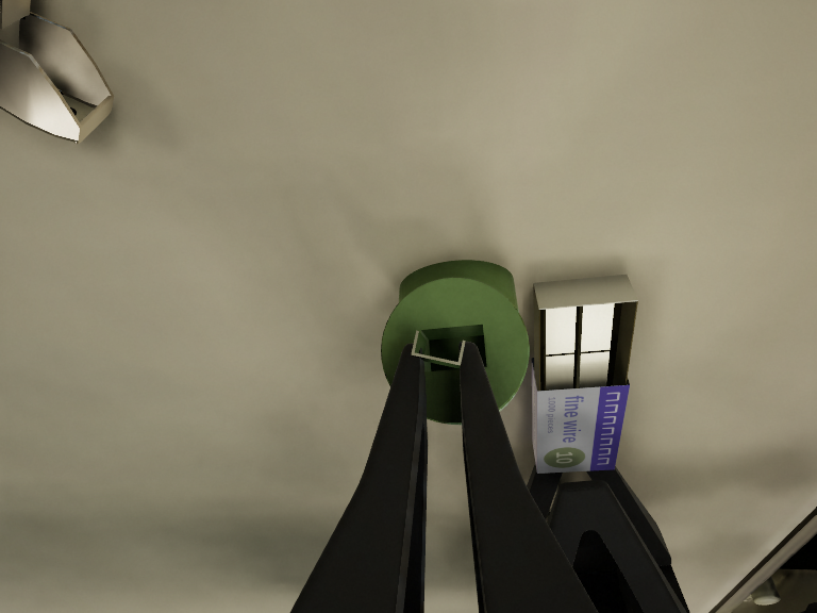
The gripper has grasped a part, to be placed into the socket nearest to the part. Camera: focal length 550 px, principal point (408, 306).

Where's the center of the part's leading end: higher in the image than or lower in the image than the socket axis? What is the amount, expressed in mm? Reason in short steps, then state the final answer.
Leading end at (442, 354), socket at (453, 348)
Gap along the axis ≈ 2.6 mm
Pushed straight in, it lands at (443, 356)
Its miss has a component of 8.0 px toward the bottom of the picture
Scale that way ≈ 4.35 px/mm
Offset = 8.0 / 4.35 = 1.8 mm
=> lower, 1.8 mm
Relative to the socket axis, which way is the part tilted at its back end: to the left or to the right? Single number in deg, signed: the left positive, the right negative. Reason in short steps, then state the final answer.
Leading end at (442, 354)
20 mm back along its center line: (439, 349)
If it were straight, that would be at (432, 340)
The difference has a component of 6.9 px to the right
At about 5.28 px/mm, that's 6.9 / 5.28 = 1.3 mm
Its back end leans asin(1.3 / 20) = 4° that way, so its leading end points to the left
=> -4
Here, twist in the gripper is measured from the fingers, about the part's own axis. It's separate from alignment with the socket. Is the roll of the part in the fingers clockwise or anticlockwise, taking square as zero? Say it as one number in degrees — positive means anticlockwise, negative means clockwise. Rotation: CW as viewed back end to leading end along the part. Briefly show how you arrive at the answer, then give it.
Across its leading end, its midline runs from (422, 350) to (462, 359)
Square in the fingers, that would run from (422, 355) to (462, 354)
So it's rolled about 14° clockwise
=> -14
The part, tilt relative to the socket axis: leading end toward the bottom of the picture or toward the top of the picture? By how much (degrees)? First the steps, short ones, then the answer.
Leading end at (442, 354)
20 mm back along its center line: (439, 349)
If it were straight, that would be at (432, 340)
The difference has a component of 8.8 px toward the bottom of the picture
At about 5.26 px/mm, that's 8.8 / 5.26 = 1.7 mm
Its back end leans asin(1.7 / 20) = 5° that way, so its leading end points toward the top of the picture
=> up, 5°
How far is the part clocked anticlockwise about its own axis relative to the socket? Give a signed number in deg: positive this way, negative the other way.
-17
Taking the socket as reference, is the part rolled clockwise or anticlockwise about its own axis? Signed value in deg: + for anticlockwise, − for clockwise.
-17
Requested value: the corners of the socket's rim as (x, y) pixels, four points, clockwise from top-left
(421, 329), (482, 324), (486, 366), (424, 372)
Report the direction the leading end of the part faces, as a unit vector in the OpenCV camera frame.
[0.09, 0.14, 0.99]
